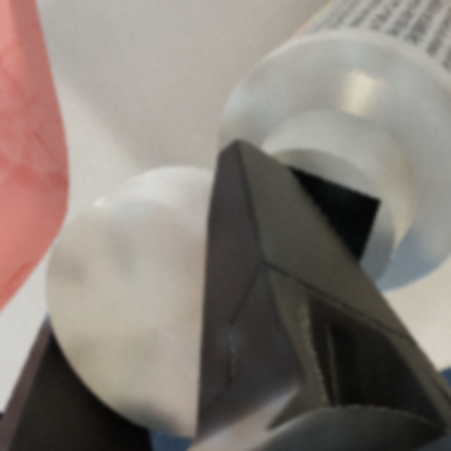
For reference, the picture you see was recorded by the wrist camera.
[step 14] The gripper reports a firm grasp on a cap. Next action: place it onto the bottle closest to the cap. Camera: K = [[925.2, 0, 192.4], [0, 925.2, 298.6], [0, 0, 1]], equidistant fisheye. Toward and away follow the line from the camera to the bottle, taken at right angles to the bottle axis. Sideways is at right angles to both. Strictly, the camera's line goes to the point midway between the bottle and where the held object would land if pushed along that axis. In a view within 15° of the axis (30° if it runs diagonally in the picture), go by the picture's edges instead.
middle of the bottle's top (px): (310, 228)
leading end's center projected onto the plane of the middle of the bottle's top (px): (253, 211)
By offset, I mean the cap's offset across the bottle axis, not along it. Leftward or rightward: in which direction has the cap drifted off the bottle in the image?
Leftward
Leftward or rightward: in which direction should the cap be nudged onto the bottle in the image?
Rightward
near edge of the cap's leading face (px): (257, 194)
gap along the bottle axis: 27.4 mm
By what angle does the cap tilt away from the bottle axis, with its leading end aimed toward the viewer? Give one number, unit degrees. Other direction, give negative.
-1
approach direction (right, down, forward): [0.37, -0.50, 0.78]
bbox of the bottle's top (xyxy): [230, 148, 394, 303]
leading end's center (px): (198, 285)
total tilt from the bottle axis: 7 deg
